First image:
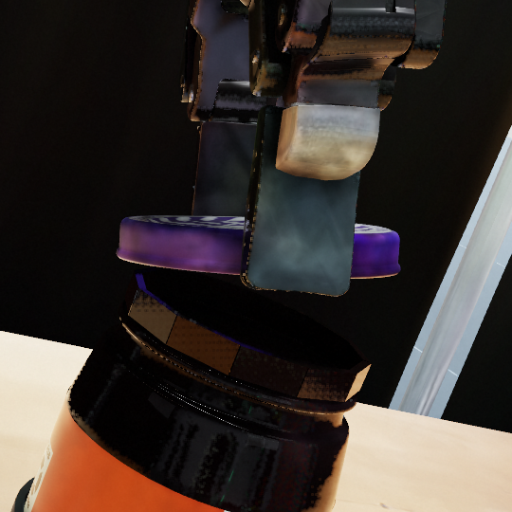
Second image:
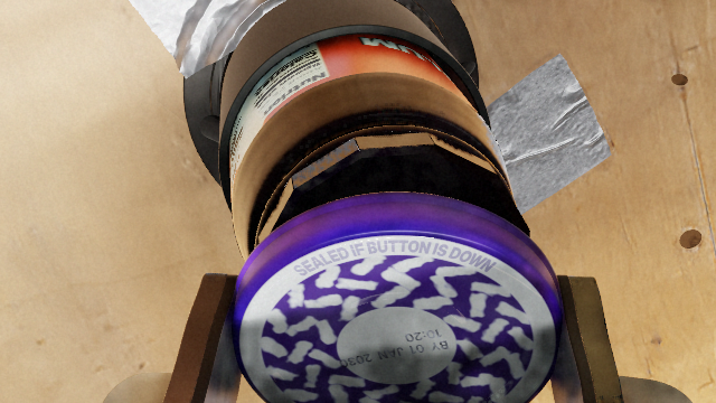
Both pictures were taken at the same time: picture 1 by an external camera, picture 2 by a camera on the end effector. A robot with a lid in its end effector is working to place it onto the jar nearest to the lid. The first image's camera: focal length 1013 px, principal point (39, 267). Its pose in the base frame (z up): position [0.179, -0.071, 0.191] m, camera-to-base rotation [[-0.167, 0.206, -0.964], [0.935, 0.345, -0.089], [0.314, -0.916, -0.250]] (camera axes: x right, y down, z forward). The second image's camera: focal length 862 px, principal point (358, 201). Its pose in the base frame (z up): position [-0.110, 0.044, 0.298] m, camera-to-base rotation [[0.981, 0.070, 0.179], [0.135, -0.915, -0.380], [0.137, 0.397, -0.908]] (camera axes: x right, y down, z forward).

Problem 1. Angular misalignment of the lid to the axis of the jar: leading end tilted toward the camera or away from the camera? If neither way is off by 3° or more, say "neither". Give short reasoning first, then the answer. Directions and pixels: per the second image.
Leading end at (396, 316)
10 mm back along its center line: (396, 354)
If it were straight, that would be at (405, 343)
The difference has a component of 9.1 px away from the camera
At about 4.24 px/mm, that's 9.1 / 4.24 = 2.1 mm
Its tail end leans asin(2.1 / 10) = 12° that way, so its leading end points toward the camera
So: toward
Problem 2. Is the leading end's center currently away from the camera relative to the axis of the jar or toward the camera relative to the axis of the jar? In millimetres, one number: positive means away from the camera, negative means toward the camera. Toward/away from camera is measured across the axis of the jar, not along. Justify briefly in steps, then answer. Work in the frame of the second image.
The second image: leading end at (396, 316), jar at (397, 273)
The first image: leading end at (254, 262), jar at (250, 315)
Let g be the gap along the axis, d the offset away from the second image's camera, and s the offset to the right in the second image
s ≈ -3.4 mm
In the second image it looks 8.1 mm out along the axis: 0.5 g + 0.86 d + 0.02 s = 8.1
In the first image it looks 12.3 mm out along the axis: 0.97 g - 0.12 d - 0.19 s = 12.3
Solving: g = 12.3 mm, d = 2.3 mm
So: 2.3
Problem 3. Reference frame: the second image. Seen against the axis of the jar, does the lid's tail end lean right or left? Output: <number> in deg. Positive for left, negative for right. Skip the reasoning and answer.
14
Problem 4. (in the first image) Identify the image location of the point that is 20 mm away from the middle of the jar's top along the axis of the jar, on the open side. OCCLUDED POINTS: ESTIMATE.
(280, 239)
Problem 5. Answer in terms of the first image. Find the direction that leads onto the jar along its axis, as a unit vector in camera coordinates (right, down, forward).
[-0.31, 0.92, 0.25]
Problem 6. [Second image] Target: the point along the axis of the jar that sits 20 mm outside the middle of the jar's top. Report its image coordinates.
(415, 321)
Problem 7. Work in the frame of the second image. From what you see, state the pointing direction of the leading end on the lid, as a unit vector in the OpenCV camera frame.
[0.02, -0.64, 0.77]
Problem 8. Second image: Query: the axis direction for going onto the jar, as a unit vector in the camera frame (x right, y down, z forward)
[-0.14, -0.40, 0.91]
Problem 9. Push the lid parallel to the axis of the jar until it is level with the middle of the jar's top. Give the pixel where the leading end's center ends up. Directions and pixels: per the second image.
(386, 287)
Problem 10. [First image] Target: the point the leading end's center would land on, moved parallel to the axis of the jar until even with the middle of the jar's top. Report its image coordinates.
(236, 308)
